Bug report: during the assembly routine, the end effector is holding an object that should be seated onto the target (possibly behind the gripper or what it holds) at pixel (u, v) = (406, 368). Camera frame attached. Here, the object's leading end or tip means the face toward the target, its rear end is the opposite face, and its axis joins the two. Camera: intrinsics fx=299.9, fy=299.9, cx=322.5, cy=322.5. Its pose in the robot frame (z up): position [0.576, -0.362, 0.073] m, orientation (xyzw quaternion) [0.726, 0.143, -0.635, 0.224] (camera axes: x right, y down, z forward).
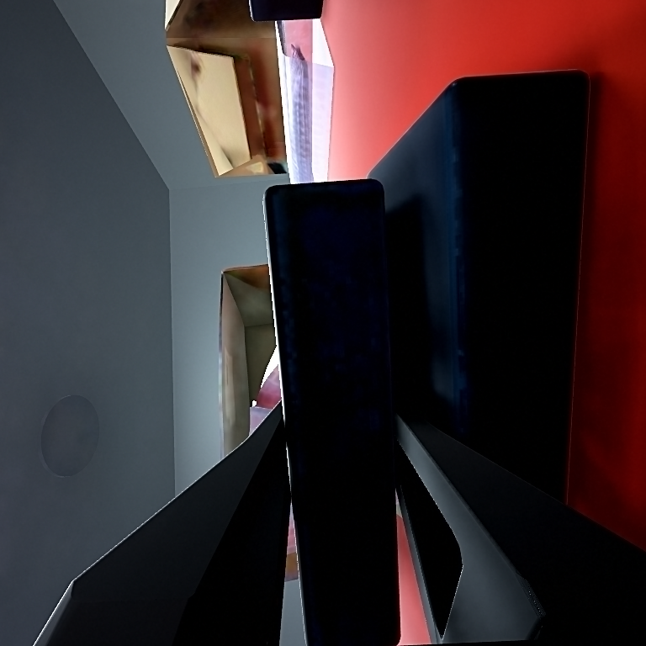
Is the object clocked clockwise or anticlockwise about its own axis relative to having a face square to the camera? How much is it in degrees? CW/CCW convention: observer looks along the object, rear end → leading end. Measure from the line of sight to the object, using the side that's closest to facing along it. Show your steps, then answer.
Across its leading end, its midline runs from (365, 207) to (382, 555)
Square to the camera, that would run from (356, 235) to (399, 617)
So it's rolled about 23° clockwise
So: Clockwise, 23°
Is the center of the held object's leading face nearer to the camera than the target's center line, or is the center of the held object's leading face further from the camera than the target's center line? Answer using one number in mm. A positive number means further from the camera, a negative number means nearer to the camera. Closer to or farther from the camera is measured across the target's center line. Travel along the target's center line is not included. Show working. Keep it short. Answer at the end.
Leading end at (374, 397), target at (406, 368)
Gap along the axis ≈ 9.9 mm
Pushed straight on, it lands at (397, 393)
Its miss has a component of 14.4 px further from the camera
Scale that way ≈ 0.79 px/mm
Offset = 14.4 / 0.79 = 18.2 mm
So: 18.2
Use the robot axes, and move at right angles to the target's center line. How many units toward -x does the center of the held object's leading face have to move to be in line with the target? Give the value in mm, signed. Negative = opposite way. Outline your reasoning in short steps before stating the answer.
Move toward the bottom of the picture ≈ -9.0 mm, along [0.69, -0.72, 0.00]
Move further from the camera ≈ -18.2 mm, along [-0.72, -0.69, 0.00]
x: -9.0 × 0.69 + -18.2 × -0.72 = 6.9 mm
So: -6.9
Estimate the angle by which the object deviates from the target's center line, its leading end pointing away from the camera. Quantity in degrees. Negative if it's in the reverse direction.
-4
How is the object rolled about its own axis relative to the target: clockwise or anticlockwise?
Anticlockwise
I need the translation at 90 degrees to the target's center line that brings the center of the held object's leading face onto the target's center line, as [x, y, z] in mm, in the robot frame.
[6.9, 19.2, 0.0]
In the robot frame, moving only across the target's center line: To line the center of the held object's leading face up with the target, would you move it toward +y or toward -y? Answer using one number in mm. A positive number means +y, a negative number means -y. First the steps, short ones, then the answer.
Move toward the bottom of the picture ≈ -9.0 mm, along [0.69, -0.72, 0.00]
Move further from the camera ≈ -18.2 mm, along [-0.72, -0.69, 0.00]
y: -9.0 × -0.72 + -18.2 × -0.69 = 19.0 mm
So: 19.0
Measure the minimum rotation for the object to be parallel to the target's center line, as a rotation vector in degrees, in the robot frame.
[1, 6, 0]
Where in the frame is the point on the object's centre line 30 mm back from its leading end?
(303, 402)
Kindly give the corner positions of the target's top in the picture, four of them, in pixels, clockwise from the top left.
(448, 78), (465, 635), (390, 479), (363, 175)
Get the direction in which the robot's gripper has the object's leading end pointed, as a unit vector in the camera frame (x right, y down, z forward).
[1.00, -0.07, 0.01]
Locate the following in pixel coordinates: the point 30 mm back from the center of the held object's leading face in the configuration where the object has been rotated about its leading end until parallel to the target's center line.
(304, 409)
